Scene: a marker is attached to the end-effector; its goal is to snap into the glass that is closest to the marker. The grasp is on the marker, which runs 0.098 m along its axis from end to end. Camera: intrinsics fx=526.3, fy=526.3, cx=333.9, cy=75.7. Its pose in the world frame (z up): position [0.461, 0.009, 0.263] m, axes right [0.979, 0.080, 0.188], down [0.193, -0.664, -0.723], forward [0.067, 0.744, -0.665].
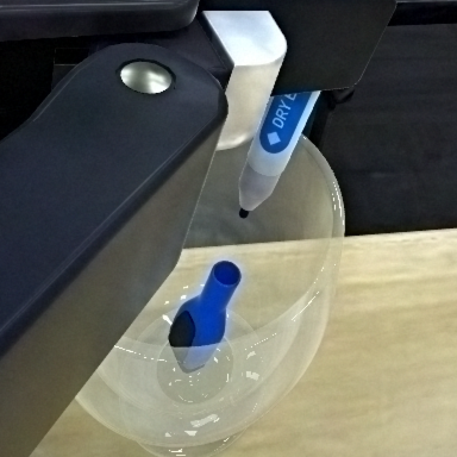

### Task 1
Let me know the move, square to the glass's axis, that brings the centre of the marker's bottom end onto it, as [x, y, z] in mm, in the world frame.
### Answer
[-11.5, 2.5, 0.0]

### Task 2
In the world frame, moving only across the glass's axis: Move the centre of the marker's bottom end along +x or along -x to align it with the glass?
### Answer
-x

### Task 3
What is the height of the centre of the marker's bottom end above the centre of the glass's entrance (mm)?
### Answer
1.7

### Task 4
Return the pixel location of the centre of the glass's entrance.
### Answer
[201, 203]

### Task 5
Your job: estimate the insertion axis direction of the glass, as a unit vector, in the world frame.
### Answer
[0.00, 0.00, -1.00]

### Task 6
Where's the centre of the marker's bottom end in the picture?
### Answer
[242, 216]

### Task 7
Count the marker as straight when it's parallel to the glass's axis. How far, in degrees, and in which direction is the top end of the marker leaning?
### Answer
10° to the right

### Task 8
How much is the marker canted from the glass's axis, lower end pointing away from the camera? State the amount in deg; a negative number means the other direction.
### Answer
-5

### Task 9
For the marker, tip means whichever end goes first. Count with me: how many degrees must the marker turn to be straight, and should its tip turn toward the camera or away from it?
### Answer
5 degrees, away from the camera.

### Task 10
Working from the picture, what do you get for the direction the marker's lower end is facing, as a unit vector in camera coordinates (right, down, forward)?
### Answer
[-0.36, 0.75, 0.56]

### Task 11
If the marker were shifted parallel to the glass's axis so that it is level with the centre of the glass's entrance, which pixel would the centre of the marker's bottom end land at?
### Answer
[242, 219]

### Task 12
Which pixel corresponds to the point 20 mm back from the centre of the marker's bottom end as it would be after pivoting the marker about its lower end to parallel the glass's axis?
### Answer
[248, 169]

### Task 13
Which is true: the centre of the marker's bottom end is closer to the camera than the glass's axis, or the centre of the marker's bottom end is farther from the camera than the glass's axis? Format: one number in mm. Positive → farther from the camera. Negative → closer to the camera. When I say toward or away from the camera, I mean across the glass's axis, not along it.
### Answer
-4.4

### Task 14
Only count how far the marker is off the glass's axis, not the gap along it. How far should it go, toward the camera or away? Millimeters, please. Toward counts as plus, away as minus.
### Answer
-4.4 mm

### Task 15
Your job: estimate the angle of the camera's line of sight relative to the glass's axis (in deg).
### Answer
33

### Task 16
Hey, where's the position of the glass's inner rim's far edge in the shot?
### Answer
[212, 105]

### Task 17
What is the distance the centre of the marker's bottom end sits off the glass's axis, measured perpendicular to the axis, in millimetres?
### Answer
11.7
